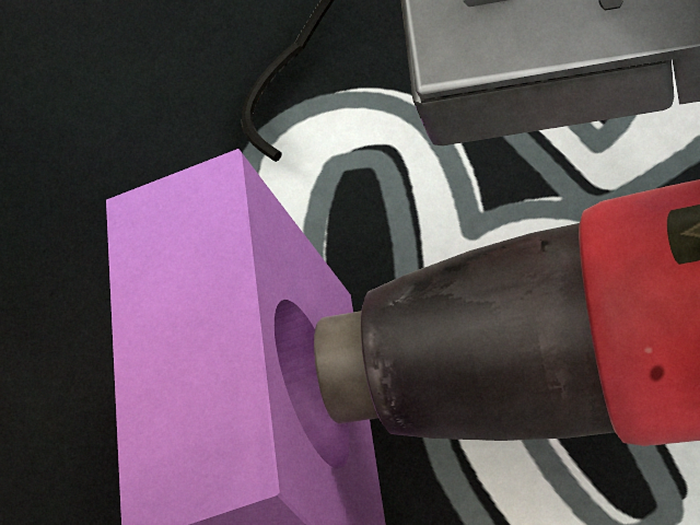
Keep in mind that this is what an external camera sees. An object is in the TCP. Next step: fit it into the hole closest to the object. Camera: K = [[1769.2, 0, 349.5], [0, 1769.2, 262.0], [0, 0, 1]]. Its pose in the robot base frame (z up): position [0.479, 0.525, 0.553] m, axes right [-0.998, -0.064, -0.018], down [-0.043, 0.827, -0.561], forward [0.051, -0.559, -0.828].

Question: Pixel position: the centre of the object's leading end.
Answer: (328, 371)

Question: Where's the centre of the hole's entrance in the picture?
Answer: (312, 383)

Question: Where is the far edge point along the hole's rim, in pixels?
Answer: (335, 375)

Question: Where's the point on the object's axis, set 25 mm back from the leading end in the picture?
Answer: (410, 357)

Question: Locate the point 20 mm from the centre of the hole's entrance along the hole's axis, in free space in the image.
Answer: (374, 362)

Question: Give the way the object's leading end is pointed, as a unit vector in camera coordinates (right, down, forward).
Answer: [-0.96, 0.17, 0.21]

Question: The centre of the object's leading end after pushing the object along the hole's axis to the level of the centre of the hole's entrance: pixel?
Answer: (313, 376)

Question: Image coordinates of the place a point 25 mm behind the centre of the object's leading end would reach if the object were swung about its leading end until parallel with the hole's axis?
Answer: (406, 344)

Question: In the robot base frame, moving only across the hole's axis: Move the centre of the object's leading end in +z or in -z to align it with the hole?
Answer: +z

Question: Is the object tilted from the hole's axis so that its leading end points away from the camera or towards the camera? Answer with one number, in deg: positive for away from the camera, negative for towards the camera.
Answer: -2

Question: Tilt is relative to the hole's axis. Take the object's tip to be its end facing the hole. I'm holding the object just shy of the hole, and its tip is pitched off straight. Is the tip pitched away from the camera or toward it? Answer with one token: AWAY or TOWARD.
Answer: TOWARD

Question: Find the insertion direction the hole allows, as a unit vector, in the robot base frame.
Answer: [0.91, 0.20, -0.37]

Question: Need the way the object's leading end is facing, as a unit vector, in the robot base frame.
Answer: [0.96, 0.08, -0.25]

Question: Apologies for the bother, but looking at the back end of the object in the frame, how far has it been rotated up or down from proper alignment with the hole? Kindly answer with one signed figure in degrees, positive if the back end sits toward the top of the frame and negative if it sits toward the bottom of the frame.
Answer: -10°
